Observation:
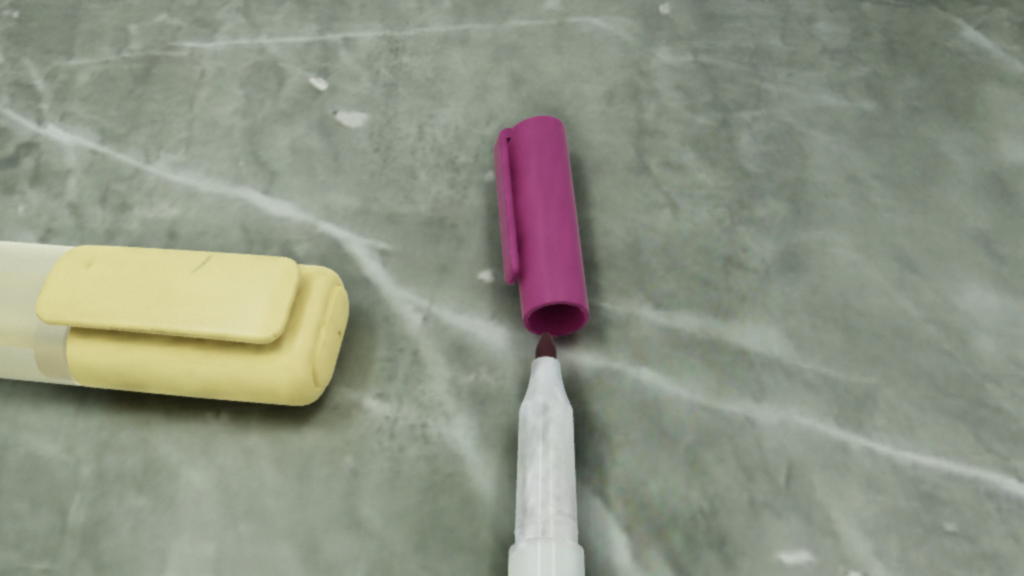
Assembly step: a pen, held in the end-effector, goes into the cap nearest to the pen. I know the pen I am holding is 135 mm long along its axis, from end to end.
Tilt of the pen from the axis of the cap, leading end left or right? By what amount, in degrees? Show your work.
Leading end at (545, 333)
30 mm back along its center line: (546, 515)
If it were straight, that would be at (566, 519)
The difference has a component of 19.0 px left
At about 7.32 px/mm, that's 19.0 / 7.32 = 2.6 mm
Its back end leans asin(2.6 / 30) = 5° that way, so its leading end points right
Final answer: right, 5 degrees
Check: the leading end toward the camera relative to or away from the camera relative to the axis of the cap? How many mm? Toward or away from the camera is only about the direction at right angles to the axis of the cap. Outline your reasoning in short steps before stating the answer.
Leading end at (545, 333), cap at (556, 319)
Gap along the axis ≈ 4.5 mm
Pushed straight in, it lands at (543, 309)
Its miss has a component of 11.7 px toward the camera
Scale that way ≈ 3.34 px/mm
Offset = 11.7 / 3.34 = 3.5 mm
Final answer: toward, 3.5 mm
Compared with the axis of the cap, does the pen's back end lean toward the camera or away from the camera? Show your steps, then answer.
Leading end at (545, 333)
30 mm back along its center line: (546, 515)
If it were straight, that would be at (566, 519)
The difference has a component of 5.1 px toward the camera
At about 2.58 px/mm, that's 5.1 / 2.58 = 2.0 mm
Its back end leans asin(2.0 / 30) = 4° that way, so its leading end points away from the camera
Final answer: toward
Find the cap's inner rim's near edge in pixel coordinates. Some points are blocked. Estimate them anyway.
(554, 304)
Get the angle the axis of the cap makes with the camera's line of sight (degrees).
58 degrees
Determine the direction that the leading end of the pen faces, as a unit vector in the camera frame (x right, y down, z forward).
[0.02, -0.79, 0.61]
